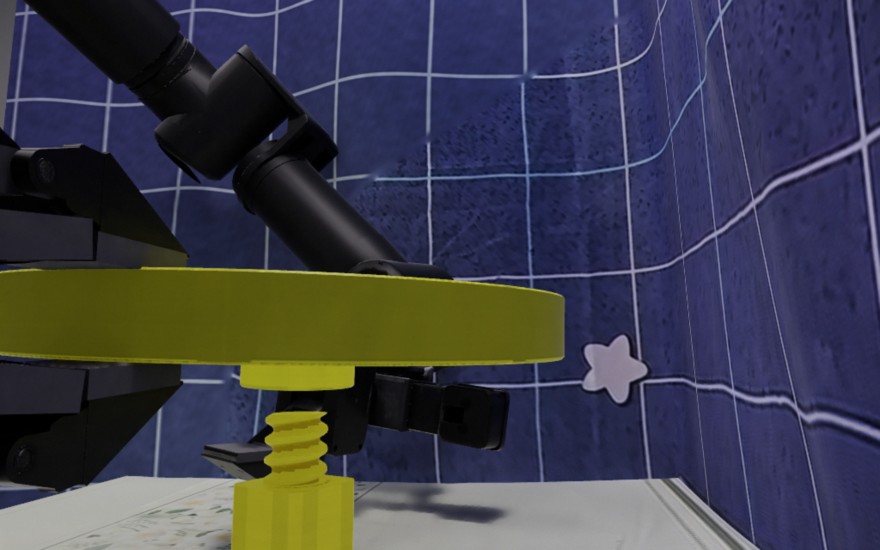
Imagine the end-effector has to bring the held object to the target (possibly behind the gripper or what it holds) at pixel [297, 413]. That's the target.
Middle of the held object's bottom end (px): (298, 385)
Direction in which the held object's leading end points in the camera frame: [-0.02, 1.00, -0.09]
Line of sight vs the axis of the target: 86 deg
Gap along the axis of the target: 1.0 cm
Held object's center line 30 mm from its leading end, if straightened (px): (300, 304)
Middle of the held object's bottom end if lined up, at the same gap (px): (298, 386)
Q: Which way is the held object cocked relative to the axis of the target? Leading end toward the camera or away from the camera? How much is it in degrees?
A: Away, 4 deg
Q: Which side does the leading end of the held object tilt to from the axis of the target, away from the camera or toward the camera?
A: Away
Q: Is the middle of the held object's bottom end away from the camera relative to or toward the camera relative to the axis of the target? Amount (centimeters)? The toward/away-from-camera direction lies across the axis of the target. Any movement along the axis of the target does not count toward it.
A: Unclear from this view: somewhere between 0.9 cm toward and 1.3 cm away. I'd look again from closer, or from another side.
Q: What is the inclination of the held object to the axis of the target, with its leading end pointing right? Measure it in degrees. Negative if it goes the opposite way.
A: -1
